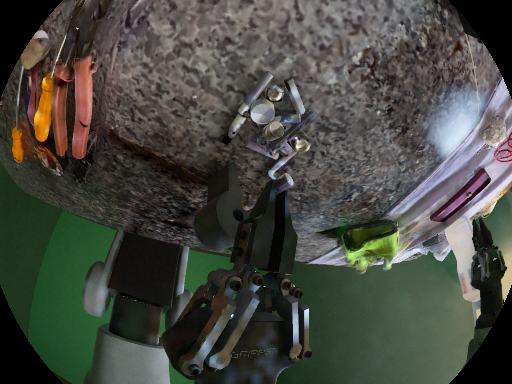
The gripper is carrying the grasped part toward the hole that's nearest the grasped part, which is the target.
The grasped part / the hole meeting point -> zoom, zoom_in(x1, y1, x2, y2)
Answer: zoom_in(190, 150, 290, 250)
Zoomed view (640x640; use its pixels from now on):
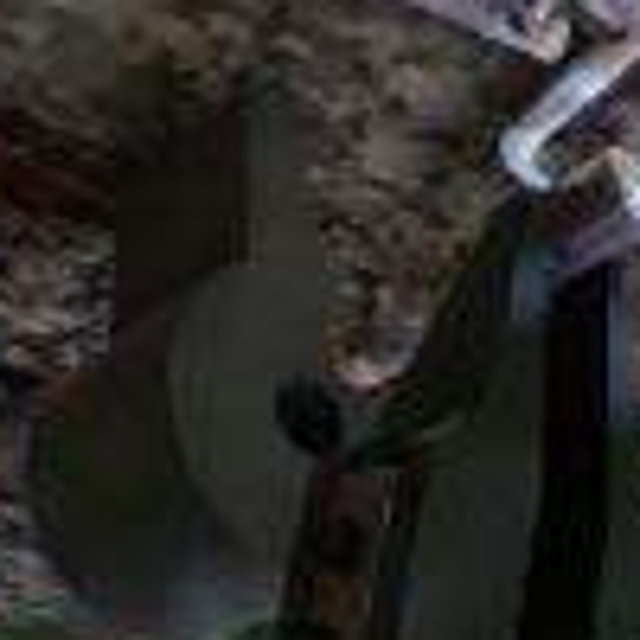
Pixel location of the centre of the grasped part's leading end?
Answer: [348, 351]
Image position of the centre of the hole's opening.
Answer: [310, 416]
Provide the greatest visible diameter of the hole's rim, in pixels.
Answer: 90 px
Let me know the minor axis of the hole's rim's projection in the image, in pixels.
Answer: 61 px
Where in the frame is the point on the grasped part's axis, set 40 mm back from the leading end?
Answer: [603, 206]
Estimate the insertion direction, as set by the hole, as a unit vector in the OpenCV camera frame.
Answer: [-0.70, 0.43, 0.57]
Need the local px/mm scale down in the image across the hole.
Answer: 7.4
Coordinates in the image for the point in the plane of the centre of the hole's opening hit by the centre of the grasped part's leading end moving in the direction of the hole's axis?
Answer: [277, 393]
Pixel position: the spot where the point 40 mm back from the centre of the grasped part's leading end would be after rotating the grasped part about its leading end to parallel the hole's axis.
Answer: [599, 206]
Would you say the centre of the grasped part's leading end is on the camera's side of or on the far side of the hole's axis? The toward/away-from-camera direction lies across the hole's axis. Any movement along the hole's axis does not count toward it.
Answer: Camera's side
